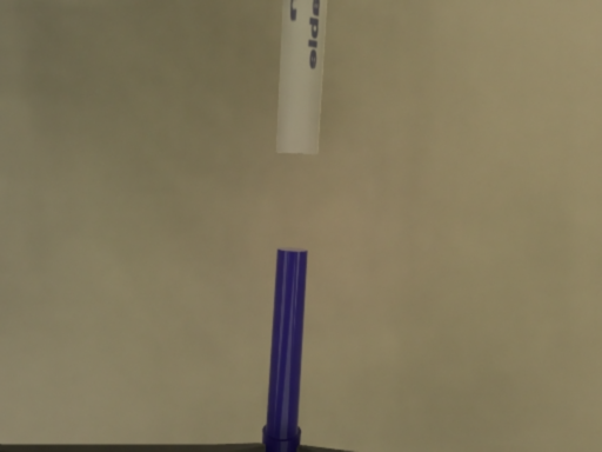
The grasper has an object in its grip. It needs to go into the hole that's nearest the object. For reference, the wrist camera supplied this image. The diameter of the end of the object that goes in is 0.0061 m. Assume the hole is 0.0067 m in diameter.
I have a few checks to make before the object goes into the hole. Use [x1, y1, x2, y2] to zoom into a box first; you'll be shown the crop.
[150, 100, 470, 420]
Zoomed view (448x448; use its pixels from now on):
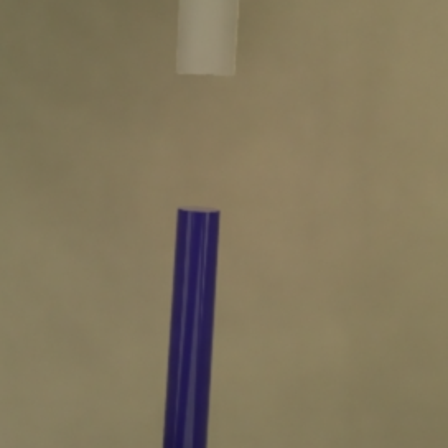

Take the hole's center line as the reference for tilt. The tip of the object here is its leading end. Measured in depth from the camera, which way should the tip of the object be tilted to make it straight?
Toward the camera

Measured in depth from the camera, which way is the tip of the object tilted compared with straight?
Away from the camera

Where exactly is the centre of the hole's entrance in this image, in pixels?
(205, 74)

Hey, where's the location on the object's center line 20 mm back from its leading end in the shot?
(190, 349)

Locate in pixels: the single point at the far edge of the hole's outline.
(205, 74)

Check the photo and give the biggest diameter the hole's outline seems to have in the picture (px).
49

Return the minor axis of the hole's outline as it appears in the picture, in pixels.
0

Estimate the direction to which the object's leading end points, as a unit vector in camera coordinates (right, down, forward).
[0.06, -1.00, -0.06]

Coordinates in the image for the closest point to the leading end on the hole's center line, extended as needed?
(198, 203)

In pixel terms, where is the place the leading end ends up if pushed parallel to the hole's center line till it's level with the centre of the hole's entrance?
(205, 74)
